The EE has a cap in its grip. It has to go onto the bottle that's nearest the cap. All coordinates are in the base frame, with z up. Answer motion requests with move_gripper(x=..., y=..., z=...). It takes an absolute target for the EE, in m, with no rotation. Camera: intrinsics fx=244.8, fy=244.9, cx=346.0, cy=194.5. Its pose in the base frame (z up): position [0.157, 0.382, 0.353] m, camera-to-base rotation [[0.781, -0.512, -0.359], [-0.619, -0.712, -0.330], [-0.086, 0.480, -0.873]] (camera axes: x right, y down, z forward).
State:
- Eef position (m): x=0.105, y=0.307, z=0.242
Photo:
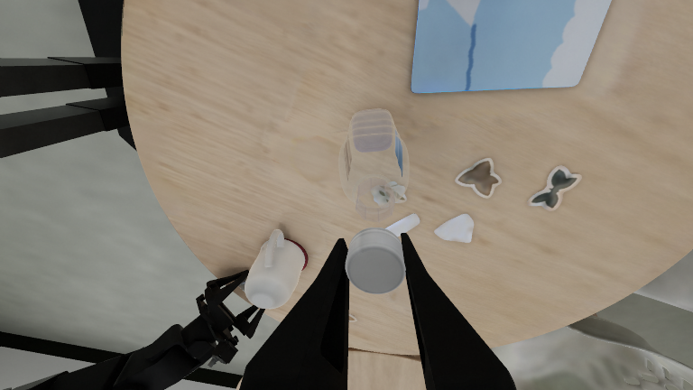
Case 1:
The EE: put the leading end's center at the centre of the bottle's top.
move_gripper(x=0.114, y=0.320, z=0.217)
